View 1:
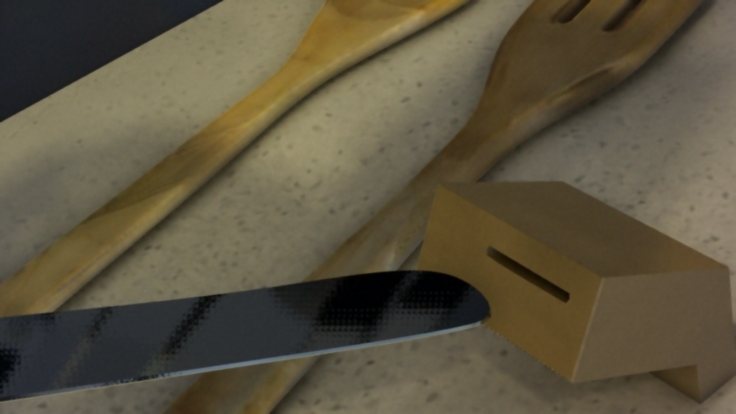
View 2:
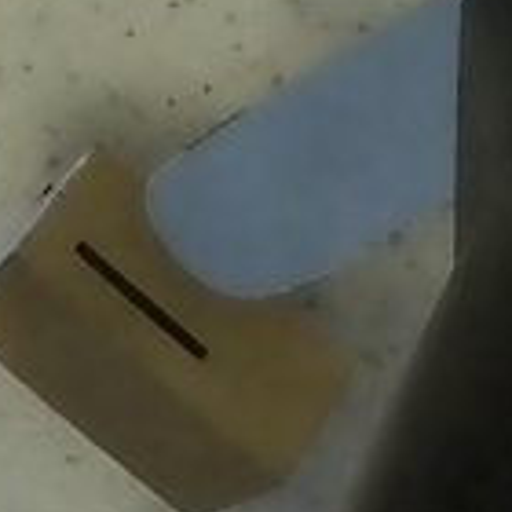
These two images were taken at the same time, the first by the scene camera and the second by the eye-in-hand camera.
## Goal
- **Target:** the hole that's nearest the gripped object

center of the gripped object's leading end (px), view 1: [478, 291]
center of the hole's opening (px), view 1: [526, 274]
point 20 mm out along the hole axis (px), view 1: [468, 278]
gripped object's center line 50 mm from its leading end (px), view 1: [299, 321]
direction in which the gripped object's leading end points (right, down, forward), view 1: [0.82, -0.10, 0.56]
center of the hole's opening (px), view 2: [142, 302]
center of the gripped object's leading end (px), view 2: [177, 259]
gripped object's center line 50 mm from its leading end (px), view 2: [333, 158]
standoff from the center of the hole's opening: 16.9 mm
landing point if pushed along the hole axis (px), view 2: [144, 284]
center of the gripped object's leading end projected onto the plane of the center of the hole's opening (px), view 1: [527, 287]
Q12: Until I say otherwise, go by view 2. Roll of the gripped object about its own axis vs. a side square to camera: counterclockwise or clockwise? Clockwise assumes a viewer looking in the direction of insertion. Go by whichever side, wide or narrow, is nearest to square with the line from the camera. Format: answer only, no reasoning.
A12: counterclockwise
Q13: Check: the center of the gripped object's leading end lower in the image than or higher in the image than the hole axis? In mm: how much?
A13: higher, 3.1 mm
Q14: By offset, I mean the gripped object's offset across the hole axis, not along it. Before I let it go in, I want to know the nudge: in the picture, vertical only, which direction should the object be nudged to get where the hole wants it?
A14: Down
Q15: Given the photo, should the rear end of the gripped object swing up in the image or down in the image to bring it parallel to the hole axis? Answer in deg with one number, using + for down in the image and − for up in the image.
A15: 5.1
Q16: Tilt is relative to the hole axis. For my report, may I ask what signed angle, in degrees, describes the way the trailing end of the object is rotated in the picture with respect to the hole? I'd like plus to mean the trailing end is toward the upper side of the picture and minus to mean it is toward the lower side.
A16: +5.1°
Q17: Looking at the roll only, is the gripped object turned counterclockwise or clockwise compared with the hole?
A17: clockwise
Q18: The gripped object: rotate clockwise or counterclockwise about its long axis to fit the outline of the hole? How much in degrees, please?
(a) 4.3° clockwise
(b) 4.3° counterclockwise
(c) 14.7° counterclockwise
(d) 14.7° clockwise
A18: b
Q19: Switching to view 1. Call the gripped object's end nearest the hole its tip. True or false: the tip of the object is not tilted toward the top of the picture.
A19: False
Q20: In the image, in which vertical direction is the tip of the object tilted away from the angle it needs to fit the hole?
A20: Up
